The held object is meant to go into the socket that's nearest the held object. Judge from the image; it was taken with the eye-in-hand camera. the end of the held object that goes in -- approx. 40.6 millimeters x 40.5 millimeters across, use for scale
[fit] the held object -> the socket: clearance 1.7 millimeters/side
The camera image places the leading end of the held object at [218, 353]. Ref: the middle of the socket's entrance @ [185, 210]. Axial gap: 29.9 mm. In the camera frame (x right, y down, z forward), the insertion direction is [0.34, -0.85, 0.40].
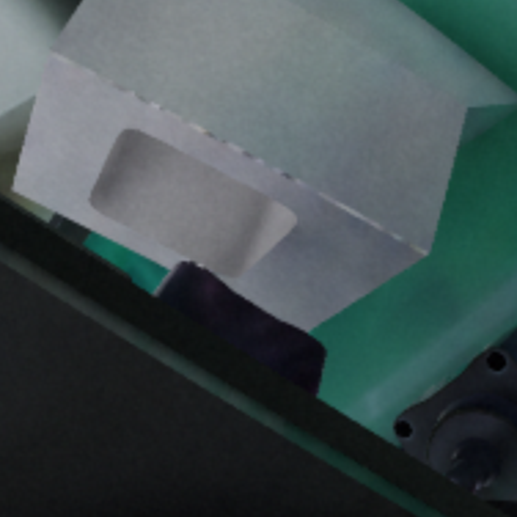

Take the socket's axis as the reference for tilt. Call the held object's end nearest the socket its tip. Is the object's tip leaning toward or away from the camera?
It's leaning away from the camera.
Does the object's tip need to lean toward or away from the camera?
It needs to lean toward the camera.
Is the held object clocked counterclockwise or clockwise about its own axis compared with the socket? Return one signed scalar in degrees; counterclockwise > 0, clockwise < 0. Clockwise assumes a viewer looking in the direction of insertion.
+1
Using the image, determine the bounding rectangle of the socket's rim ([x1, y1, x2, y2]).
[84, 121, 305, 282]
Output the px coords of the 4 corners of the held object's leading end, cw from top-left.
[181, 250], [336, 348], [250, 441], [114, 358]
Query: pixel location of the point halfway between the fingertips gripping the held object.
[169, 467]
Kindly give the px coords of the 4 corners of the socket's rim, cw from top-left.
[124, 121], [305, 216], [234, 282], [84, 206]
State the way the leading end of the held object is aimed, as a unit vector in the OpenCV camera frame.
[0.29, -0.60, 0.75]
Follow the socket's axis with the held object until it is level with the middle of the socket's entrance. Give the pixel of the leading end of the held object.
[262, 242]
